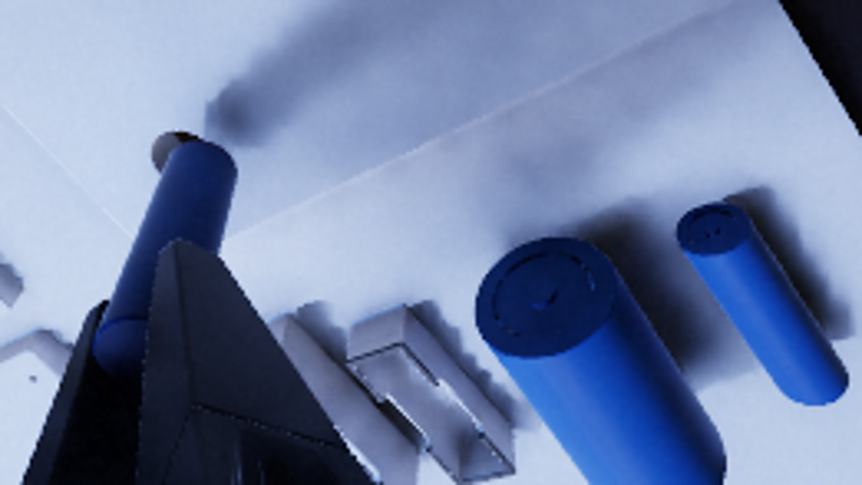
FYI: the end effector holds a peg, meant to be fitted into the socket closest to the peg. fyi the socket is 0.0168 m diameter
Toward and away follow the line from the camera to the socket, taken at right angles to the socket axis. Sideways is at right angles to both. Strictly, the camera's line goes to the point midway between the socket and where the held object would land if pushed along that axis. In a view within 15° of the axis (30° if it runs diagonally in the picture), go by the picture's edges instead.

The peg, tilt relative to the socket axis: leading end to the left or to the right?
left
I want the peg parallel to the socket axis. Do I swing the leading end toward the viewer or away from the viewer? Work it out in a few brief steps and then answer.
If it were straight, the peg would be seen about 43° from end-on
It's seen about 37° from end-on
Its back end leans 43 - 37 = 6° toward the viewer, so its leading end points away from the viewer
So: toward
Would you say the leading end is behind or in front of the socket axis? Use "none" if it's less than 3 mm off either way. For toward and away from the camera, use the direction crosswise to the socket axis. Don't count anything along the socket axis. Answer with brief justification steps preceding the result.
Leading end at (202, 170), socket at (183, 160)
Gap along the axis ≈ 10.7 mm
Pushed straight in, it lands at (216, 141)
Its miss has a component of 31.7 px toward the viewer
Scale that way ≈ 3.24 px/mm
Offset = 31.7 / 3.24 = 9.8 mm
So: in front
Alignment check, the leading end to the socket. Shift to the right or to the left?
left
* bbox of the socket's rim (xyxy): [150, 131, 217, 188]
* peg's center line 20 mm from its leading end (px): (182, 231)
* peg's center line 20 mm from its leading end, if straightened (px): (170, 235)
